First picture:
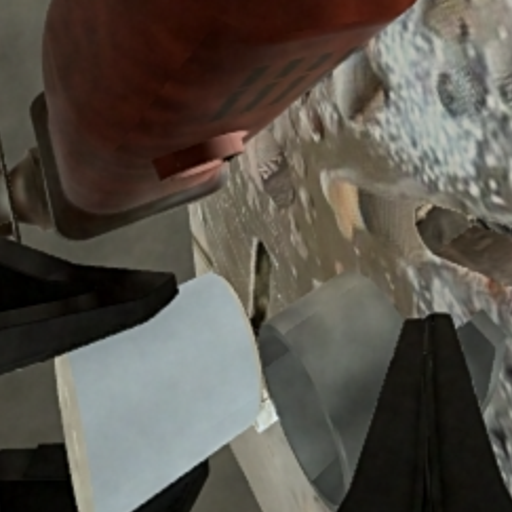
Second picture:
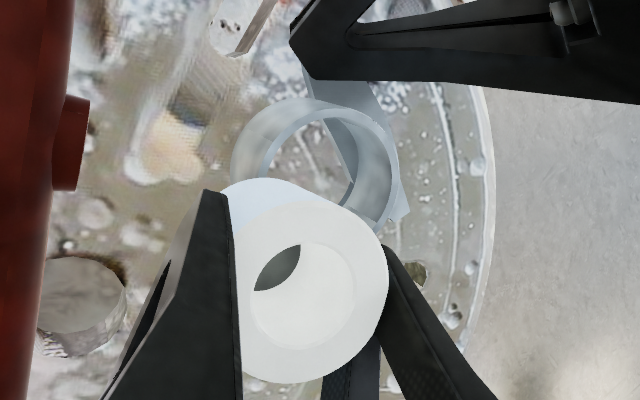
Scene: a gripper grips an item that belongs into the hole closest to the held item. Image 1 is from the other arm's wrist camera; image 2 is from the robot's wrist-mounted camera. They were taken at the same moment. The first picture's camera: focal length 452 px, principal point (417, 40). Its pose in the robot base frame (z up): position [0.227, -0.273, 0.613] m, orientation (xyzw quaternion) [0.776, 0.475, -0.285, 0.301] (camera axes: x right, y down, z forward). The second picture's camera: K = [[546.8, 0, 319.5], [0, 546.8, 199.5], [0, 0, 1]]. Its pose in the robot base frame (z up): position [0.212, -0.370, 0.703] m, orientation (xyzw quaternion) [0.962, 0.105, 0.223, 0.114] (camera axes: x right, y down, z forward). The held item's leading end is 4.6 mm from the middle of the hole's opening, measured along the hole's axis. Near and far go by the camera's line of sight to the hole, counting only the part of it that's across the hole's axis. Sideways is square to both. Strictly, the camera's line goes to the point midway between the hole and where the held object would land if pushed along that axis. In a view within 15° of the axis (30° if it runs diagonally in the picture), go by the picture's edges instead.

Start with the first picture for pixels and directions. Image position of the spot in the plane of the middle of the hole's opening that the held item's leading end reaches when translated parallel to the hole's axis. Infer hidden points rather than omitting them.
(251, 330)
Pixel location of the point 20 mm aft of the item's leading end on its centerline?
(140, 394)
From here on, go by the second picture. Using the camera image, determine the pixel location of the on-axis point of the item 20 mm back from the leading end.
(285, 275)
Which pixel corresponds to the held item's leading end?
(260, 250)
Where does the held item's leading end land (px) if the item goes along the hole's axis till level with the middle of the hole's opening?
(254, 243)
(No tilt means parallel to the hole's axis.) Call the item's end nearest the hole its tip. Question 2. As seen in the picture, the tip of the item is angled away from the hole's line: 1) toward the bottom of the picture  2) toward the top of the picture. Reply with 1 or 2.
1
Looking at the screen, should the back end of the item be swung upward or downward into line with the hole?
downward
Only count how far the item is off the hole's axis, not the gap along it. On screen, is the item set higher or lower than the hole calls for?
lower
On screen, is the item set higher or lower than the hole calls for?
lower
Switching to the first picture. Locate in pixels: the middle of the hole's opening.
(298, 414)
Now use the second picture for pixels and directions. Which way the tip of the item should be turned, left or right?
It should be turned to the left.
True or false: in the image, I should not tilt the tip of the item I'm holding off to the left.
False
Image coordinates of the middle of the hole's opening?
(331, 187)
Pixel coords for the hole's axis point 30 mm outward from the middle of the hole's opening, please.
(394, 224)
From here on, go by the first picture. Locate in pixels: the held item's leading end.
(233, 342)
